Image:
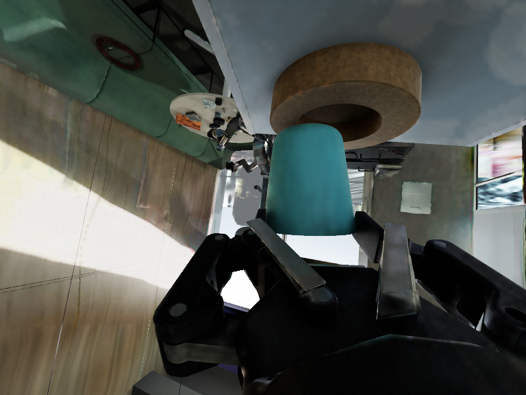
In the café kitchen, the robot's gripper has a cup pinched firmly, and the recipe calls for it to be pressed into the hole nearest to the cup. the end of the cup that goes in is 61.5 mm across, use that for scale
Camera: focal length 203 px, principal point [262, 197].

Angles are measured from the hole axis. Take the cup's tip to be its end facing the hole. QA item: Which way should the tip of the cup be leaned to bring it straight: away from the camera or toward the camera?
The tip should be leaned 5° away from the camera.
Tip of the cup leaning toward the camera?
Yes
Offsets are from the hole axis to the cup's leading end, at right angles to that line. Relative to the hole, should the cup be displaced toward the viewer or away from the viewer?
Toward the viewer
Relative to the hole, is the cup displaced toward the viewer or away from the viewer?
Away from the viewer
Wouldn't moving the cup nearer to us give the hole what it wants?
Yes
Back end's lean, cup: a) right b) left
a
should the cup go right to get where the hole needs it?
yes
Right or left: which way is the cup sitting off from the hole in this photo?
left
